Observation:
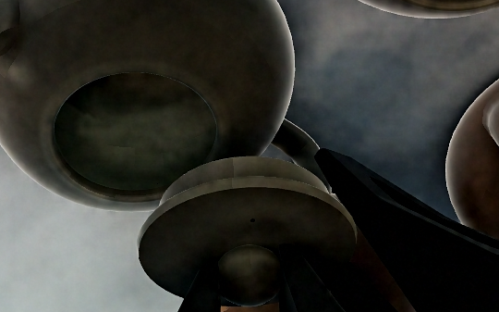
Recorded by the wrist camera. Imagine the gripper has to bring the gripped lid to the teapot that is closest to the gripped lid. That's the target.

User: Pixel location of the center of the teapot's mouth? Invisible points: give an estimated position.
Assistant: (136, 138)
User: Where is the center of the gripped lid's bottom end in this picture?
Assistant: (244, 208)
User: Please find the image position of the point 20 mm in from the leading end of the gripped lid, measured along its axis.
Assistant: (250, 294)
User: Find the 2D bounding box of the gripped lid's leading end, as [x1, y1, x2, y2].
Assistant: [158, 154, 330, 255]
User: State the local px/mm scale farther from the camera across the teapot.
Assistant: 3.1
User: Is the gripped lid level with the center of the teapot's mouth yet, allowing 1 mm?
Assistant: no
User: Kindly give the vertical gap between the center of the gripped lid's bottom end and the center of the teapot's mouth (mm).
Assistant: 29 mm
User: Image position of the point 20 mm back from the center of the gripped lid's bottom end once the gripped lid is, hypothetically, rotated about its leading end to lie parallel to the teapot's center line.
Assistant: (252, 286)
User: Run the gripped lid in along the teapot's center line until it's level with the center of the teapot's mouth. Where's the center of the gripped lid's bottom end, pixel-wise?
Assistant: (236, 117)
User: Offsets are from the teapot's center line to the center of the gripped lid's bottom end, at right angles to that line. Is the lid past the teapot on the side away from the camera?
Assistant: No
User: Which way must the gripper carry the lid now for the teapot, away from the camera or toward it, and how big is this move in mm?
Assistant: Away from the camera, 6 mm.
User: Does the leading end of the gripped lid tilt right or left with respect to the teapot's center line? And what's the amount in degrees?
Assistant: right, 1°
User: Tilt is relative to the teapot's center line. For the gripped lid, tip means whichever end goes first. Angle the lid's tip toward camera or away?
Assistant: away
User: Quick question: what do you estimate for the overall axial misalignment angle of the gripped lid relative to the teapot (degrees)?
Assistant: 8°
